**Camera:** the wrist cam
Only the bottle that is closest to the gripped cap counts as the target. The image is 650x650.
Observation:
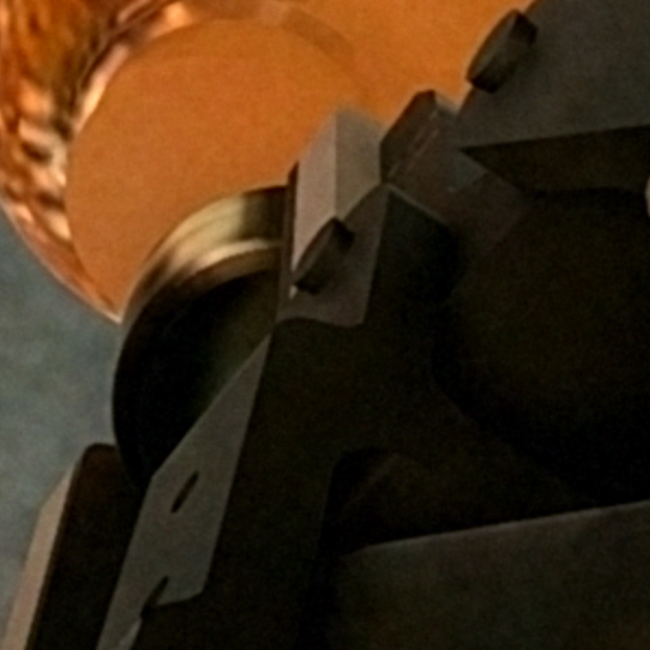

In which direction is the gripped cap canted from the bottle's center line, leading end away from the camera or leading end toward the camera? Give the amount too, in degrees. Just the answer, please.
away, 2 degrees
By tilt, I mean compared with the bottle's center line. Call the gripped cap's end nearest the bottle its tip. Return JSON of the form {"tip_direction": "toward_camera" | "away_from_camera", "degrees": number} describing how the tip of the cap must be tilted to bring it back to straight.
{"tip_direction": "toward_camera", "degrees": 2}
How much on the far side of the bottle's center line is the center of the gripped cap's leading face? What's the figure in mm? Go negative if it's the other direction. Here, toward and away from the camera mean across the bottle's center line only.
9.0
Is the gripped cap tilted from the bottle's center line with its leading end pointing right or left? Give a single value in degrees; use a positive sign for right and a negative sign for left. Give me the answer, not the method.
-7
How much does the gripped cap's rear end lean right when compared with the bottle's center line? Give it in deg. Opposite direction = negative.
7
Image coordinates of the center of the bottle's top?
(213, 207)
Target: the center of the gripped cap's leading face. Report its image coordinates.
(296, 348)
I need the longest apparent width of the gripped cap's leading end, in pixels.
354 px
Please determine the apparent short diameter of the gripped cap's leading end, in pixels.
327 px
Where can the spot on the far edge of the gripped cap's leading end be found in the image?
(247, 503)
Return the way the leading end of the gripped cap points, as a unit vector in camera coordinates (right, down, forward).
[0.04, -0.34, 0.94]
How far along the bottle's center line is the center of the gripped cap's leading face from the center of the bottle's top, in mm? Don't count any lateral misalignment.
2.4 mm
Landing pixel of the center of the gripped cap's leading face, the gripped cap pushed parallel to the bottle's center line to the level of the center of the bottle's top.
(299, 337)
